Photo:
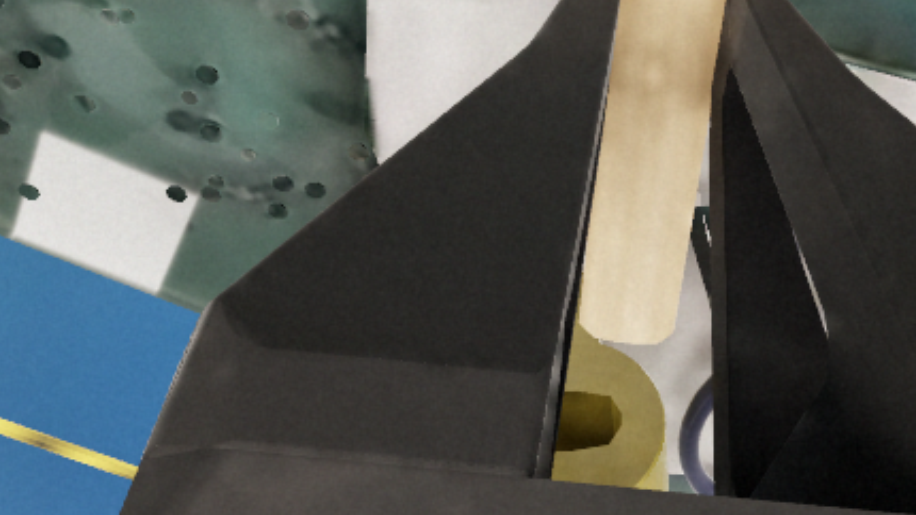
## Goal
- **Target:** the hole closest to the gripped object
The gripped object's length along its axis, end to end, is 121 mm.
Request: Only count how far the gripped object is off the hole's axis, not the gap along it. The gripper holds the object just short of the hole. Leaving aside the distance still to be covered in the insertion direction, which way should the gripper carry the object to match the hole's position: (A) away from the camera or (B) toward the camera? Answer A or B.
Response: A

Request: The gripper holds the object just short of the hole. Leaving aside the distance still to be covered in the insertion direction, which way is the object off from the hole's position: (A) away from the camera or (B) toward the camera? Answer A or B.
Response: B

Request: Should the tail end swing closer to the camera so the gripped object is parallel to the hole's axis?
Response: Yes

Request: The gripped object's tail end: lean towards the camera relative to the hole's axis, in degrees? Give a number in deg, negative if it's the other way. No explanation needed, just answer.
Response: -9

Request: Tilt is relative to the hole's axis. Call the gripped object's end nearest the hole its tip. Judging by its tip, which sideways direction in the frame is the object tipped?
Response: Left

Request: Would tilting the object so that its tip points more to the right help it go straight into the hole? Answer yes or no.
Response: yes

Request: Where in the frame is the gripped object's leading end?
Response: (625, 332)

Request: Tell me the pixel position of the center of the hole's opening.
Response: (562, 420)

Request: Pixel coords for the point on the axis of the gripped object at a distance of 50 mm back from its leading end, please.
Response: (665, 34)

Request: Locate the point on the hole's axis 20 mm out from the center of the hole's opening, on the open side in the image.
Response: (551, 342)

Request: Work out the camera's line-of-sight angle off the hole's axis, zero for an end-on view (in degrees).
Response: 36 degrees

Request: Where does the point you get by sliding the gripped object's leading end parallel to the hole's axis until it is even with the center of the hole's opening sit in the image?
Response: (632, 428)

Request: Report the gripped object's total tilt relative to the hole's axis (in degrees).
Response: 14 degrees
